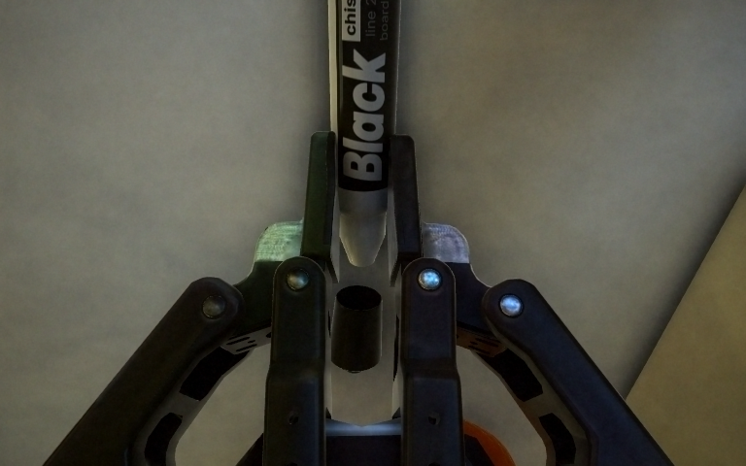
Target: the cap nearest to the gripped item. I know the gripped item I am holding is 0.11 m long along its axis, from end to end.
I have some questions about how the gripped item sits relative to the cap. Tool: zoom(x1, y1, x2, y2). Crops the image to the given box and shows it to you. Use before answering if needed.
zoom(220, 90, 470, 340)
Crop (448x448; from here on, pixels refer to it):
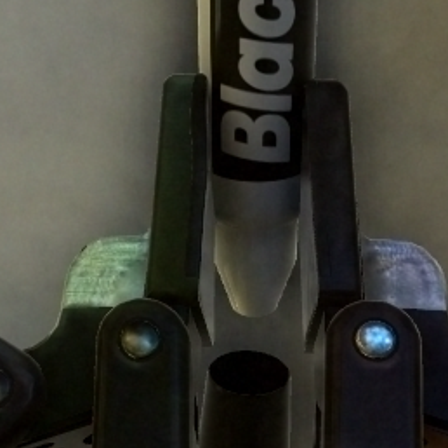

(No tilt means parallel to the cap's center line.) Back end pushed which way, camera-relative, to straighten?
Away from the camera.

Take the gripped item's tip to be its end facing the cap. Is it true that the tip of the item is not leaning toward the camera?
Yes

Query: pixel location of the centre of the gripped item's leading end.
(254, 304)

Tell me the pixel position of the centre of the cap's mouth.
(249, 372)

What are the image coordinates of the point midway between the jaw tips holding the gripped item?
(255, 109)

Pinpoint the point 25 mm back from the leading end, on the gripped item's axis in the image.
(255, 175)

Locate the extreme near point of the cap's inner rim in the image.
(247, 395)

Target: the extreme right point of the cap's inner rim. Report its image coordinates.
(288, 374)

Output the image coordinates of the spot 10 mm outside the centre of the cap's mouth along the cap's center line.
(252, 325)

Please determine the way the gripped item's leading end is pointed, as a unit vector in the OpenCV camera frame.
[-0.02, 0.87, 0.49]

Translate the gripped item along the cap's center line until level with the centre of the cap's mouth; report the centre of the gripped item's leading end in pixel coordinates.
(249, 373)
